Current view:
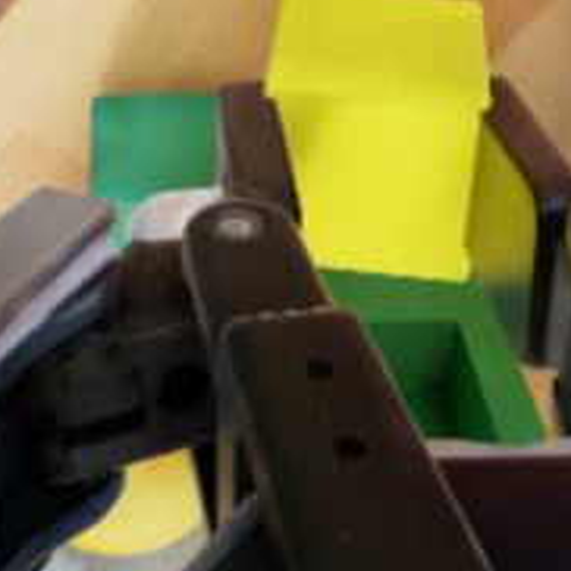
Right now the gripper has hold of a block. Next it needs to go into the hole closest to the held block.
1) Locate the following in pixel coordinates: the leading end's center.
(364, 207)
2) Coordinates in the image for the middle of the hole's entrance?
(390, 387)
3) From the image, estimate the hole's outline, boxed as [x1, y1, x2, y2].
[289, 320, 505, 465]
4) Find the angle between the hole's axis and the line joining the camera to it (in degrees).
44 degrees
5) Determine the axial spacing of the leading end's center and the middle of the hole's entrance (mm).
42.3 mm
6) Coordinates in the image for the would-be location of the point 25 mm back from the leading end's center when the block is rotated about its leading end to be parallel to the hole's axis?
(380, 66)
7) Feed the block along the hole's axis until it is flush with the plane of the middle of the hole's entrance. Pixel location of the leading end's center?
(342, 409)
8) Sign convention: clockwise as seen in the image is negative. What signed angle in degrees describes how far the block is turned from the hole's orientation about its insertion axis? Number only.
-12
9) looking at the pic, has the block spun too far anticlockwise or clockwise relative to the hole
clockwise
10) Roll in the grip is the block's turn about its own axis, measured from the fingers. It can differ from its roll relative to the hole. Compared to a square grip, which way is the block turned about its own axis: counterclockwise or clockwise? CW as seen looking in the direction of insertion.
Clockwise
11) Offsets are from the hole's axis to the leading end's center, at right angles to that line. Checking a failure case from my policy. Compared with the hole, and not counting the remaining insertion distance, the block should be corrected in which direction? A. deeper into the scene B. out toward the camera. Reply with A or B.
A
